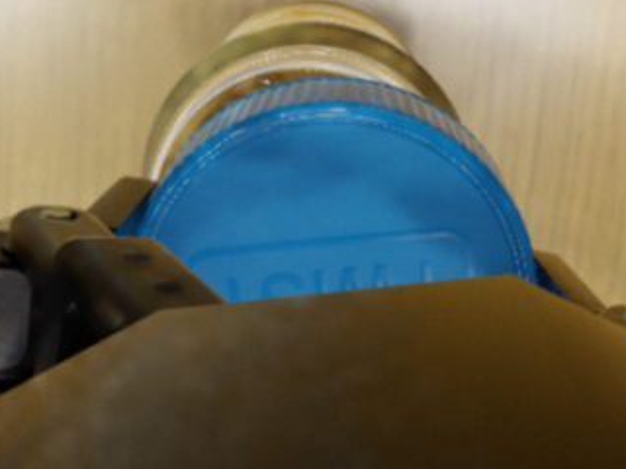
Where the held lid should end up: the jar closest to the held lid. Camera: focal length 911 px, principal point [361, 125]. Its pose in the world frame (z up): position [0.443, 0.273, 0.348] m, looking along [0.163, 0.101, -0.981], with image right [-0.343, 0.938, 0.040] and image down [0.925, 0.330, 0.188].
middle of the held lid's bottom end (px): [333, 260]
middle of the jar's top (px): [306, 217]
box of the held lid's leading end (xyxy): [144, 76, 519, 428]
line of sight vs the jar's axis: 16.7°
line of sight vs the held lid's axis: 22.3°
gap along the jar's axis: 9.7 mm
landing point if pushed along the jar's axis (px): [332, 244]
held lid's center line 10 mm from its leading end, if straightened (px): [333, 279]
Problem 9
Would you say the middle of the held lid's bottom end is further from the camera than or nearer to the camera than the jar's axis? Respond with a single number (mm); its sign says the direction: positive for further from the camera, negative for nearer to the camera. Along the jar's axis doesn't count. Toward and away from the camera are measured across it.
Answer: +5.7
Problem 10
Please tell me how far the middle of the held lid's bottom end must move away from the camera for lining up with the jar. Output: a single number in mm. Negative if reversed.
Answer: -5.7
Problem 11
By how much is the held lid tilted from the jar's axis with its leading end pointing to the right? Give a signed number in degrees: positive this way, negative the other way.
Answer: +1.3
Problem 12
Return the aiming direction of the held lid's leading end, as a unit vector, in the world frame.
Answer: [-0.06, 0.00, -1.00]
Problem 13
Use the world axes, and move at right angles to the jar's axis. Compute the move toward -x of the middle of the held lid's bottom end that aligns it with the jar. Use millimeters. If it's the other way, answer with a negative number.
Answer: +3.7
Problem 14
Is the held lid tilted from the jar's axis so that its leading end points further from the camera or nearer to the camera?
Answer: nearer
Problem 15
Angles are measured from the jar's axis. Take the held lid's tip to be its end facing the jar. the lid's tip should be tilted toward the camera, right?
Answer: no
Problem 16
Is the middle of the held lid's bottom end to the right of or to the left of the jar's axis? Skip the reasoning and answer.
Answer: right
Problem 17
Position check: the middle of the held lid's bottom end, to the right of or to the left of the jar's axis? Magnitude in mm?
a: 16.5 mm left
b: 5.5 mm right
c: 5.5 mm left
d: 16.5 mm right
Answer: b
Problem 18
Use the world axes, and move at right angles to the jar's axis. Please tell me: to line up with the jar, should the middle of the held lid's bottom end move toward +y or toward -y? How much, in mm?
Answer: -y, 7.1 mm
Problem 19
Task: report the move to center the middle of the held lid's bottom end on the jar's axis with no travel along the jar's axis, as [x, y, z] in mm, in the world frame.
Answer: [-3.7, -7.1, 0.0]
